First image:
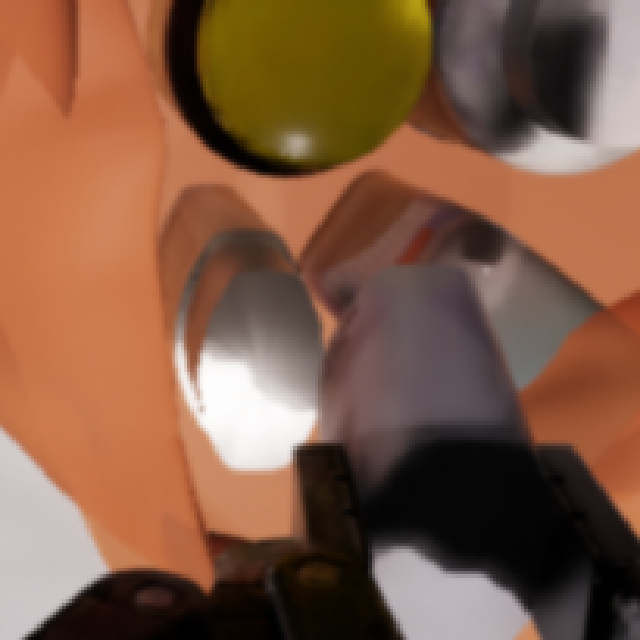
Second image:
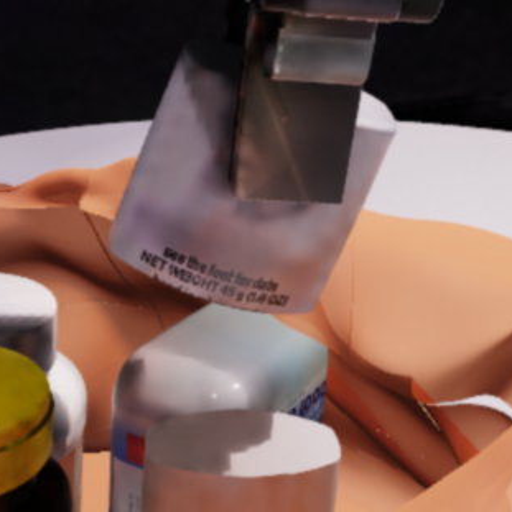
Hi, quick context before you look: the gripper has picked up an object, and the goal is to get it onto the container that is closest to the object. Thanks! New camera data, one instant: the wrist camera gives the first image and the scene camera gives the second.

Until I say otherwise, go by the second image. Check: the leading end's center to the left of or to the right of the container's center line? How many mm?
9.1 mm left
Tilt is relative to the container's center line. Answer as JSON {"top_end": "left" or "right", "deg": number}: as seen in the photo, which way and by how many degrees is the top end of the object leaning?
{"top_end": "right", "deg": 17}
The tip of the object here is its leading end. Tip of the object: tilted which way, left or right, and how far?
17° to the left
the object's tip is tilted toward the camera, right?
no
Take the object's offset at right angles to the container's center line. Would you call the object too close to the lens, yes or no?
No
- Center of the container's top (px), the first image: (262, 373)
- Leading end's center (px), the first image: (405, 387)
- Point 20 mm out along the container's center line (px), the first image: (278, 406)
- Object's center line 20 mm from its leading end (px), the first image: (422, 459)
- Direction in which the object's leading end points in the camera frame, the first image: [0.04, -0.61, 0.80]
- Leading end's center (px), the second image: (212, 267)
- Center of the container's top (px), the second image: (242, 440)
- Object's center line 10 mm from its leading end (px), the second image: (229, 228)
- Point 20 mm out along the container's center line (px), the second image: (250, 356)
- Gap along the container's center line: 30.6 mm
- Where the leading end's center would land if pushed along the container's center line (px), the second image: (204, 391)
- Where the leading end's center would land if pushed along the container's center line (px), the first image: (364, 338)
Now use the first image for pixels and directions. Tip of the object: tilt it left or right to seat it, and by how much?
Left by 6°
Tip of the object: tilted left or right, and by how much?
Right by 6°
